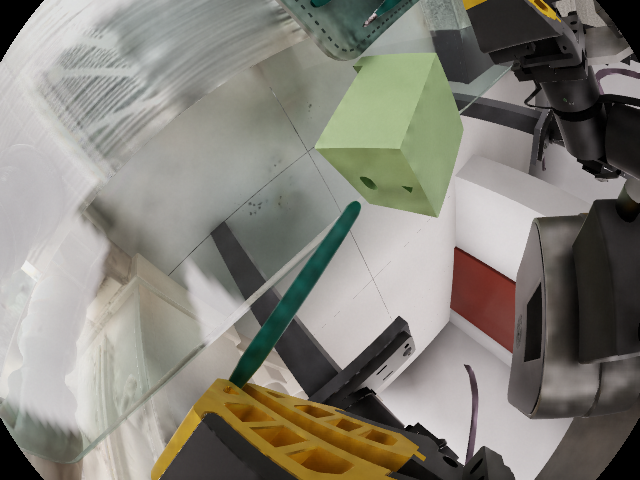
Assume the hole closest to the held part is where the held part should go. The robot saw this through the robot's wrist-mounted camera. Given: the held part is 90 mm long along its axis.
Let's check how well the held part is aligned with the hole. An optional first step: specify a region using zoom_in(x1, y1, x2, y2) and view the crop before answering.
zoom_in(280, 160, 430, 310)
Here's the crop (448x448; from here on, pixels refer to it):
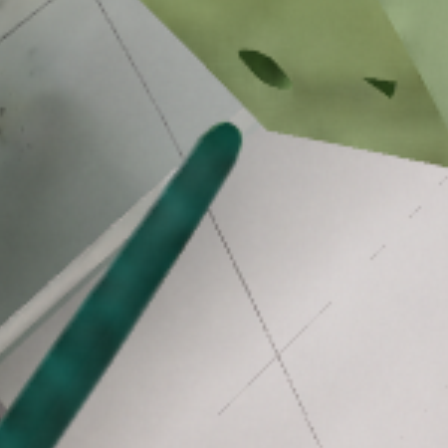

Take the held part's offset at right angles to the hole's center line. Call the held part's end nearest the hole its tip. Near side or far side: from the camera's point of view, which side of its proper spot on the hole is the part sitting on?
Far side

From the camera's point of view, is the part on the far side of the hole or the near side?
The far side

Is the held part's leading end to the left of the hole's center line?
yes

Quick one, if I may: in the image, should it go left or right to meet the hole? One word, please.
right

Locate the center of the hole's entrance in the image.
[265, 69]

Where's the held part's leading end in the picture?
[232, 128]

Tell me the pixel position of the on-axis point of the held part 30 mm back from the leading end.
[75, 364]

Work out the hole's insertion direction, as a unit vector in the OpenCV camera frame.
[0.43, -0.89, 0.11]

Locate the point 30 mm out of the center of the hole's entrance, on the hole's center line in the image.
[146, 325]

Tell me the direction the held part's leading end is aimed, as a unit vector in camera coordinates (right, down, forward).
[0.55, -0.83, 0.09]

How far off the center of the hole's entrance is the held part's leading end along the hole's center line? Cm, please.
0.7 cm

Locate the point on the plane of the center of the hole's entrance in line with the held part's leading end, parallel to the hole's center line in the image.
[258, 72]
